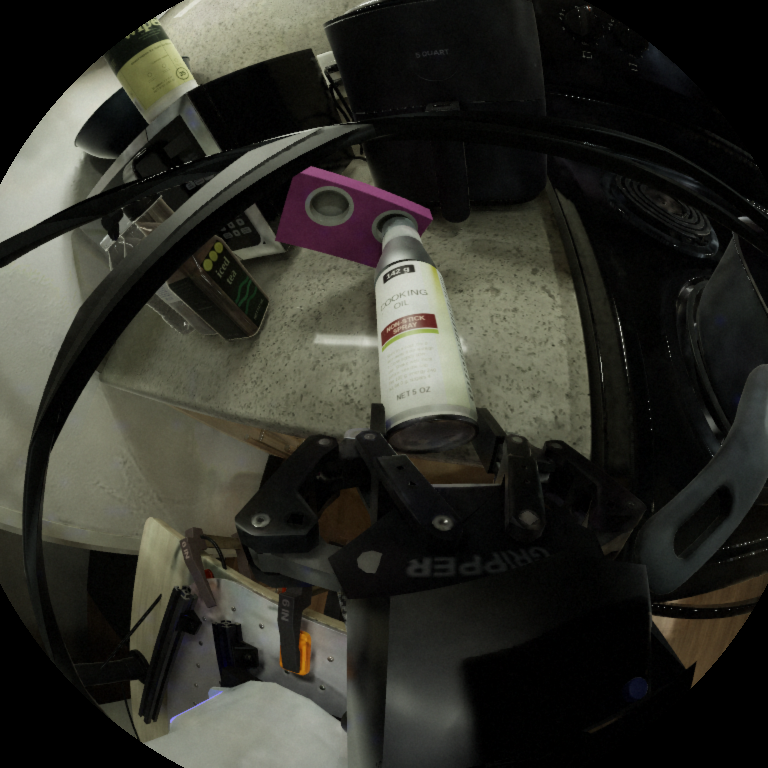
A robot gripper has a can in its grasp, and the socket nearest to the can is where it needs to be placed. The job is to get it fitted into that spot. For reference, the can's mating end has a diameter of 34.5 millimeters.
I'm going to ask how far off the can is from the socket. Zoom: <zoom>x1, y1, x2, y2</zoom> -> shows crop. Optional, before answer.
<zoom>330, 180, 490, 340</zoom>
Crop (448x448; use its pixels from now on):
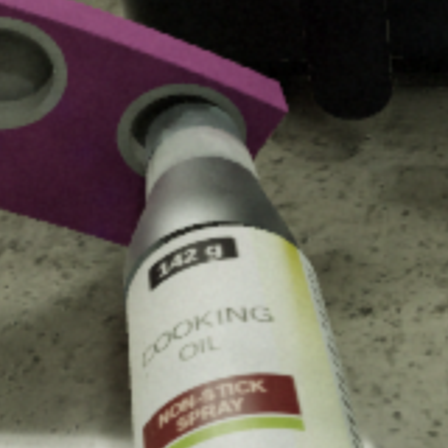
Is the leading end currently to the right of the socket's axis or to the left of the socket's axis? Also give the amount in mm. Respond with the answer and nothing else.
right, 4 mm
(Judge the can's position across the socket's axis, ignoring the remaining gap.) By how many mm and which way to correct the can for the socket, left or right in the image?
4 mm left
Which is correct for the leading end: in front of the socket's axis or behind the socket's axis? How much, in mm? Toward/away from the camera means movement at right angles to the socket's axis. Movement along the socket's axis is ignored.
behind, 2 mm
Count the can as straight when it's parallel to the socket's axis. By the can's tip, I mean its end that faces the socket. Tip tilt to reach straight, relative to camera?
4° toward the camera.
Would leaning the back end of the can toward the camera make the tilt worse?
Yes
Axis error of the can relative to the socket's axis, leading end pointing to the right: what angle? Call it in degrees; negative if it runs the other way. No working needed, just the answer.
-1
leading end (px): (192,141)
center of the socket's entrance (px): (181,136)
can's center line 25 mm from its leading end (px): (199,177)
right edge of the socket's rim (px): (234,131)
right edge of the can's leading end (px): (240,135)
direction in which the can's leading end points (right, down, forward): [-0.05, -0.86, 0.51]
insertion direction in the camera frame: [-0.04, -0.89, 0.45]
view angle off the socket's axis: 33 deg
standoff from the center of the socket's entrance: 1 mm
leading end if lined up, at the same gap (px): (182,138)
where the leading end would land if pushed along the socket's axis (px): (192,139)
